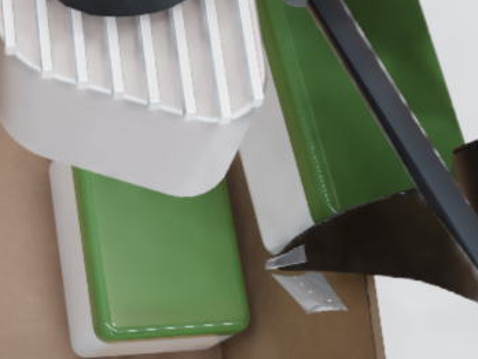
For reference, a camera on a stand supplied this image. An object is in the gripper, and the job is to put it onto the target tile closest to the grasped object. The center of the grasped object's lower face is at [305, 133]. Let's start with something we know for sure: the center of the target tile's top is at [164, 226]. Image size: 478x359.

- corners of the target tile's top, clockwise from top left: [76, 127], [219, 125], [254, 327], [104, 337]
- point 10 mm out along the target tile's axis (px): [183, 212]
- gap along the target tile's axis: 45 mm
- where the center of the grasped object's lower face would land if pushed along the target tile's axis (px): [207, 206]
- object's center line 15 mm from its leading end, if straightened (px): [345, 103]
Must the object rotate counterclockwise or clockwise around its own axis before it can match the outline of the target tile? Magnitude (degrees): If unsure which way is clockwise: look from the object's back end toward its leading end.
clockwise, 6 degrees
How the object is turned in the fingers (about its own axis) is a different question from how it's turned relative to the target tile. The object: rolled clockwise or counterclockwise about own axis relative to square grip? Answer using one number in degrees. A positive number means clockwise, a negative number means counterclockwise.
-7
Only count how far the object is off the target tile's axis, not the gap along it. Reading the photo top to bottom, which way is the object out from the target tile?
Toward the top
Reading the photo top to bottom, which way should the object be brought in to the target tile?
Toward the bottom
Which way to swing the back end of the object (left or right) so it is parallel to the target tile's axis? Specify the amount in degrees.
left, 7 degrees
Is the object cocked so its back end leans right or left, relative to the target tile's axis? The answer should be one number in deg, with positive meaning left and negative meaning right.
-7
